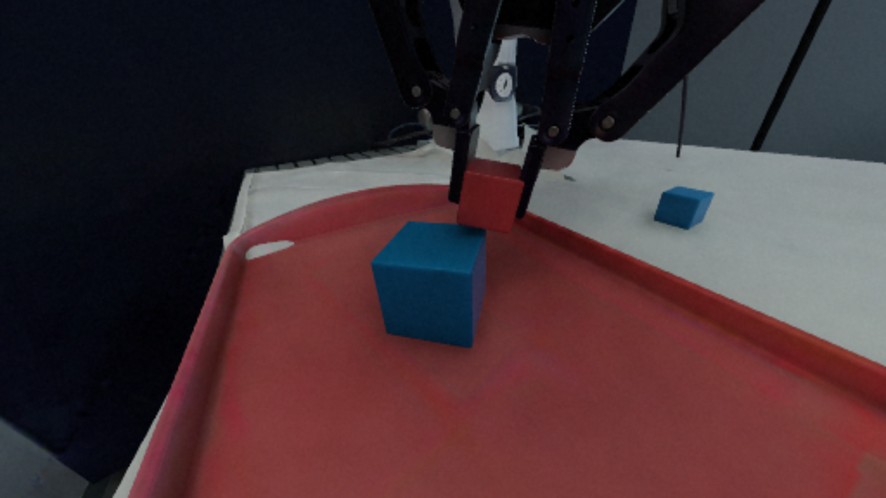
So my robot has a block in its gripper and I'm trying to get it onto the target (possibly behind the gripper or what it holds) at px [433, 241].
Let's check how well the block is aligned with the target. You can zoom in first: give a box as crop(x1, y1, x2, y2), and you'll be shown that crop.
crop(270, 30, 640, 400)
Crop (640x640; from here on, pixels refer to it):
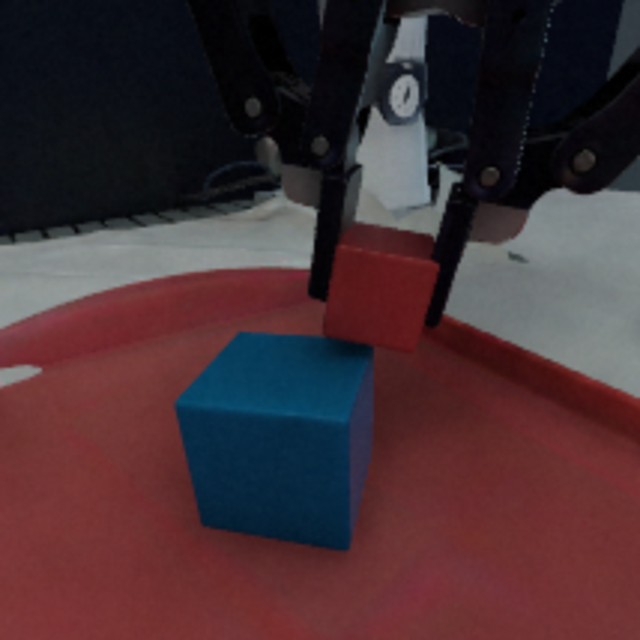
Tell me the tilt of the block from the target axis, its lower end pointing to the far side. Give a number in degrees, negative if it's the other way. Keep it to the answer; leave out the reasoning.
4
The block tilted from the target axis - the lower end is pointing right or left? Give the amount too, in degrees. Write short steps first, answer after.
Lower end at [369, 326]
20 mm back along its center line: [382, 268]
If it were straight, that would be at [370, 266]
The difference has a component of 12.3 px right
At about 3.26 px/mm, that's 12.3 / 3.26 = 3.8 mm
Its rear end leans asin(3.8 / 20) = 11° that way, so its lower end points left
Final answer: Left, 11°
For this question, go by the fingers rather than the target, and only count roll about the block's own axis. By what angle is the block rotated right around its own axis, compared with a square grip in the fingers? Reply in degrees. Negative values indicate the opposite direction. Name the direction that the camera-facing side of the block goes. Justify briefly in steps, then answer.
Across its lower end, its midline runs from [326, 317] to [413, 334]
Square in the fingers, that would run from [327, 315] to [412, 337]
So it's rolled about 8° right
Final answer: 8
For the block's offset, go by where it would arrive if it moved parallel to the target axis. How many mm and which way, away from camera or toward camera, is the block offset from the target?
17.4 mm away from the camera.
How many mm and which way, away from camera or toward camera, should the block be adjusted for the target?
17.4 mm toward the camera.
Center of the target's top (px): [282, 366]
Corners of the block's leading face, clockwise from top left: [331, 300], [412, 316], [414, 355], [320, 337]
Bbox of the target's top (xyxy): [171, 329, 374, 419]
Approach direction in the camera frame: [0.06, 0.87, 0.49]
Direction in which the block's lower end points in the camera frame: [-0.12, 0.83, 0.55]
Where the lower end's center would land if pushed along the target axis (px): [369, 339]
